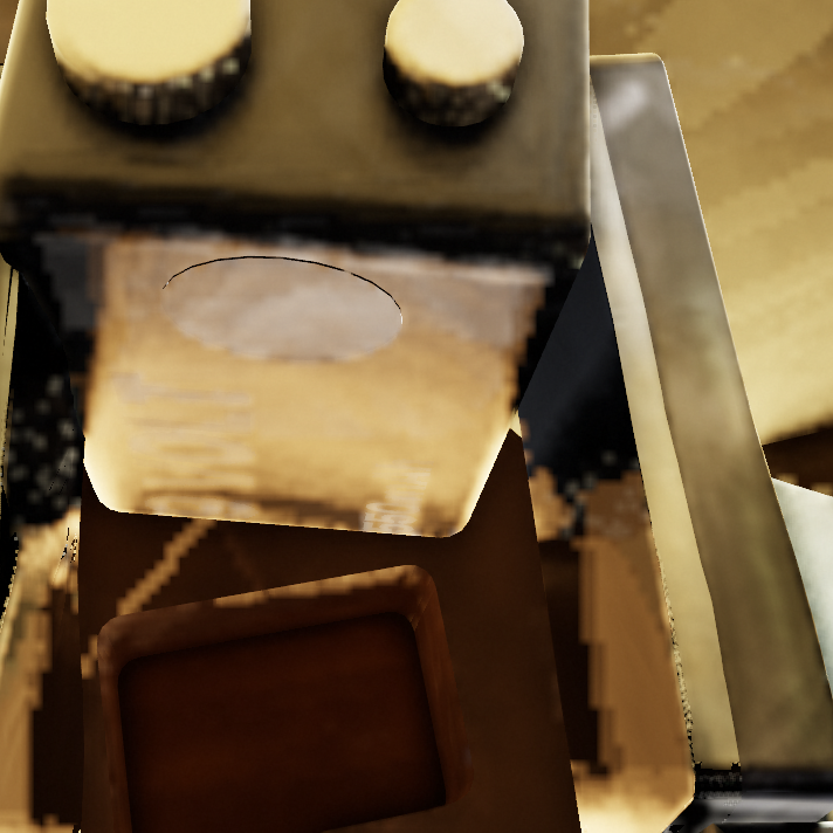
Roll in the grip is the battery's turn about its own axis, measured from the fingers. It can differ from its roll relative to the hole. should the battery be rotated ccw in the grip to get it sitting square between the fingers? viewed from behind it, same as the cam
yes
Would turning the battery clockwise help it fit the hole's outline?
No.
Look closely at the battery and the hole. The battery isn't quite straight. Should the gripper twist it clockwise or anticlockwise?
anticlockwise
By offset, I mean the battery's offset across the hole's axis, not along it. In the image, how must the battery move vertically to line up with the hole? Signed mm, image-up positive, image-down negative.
-17.4 mm
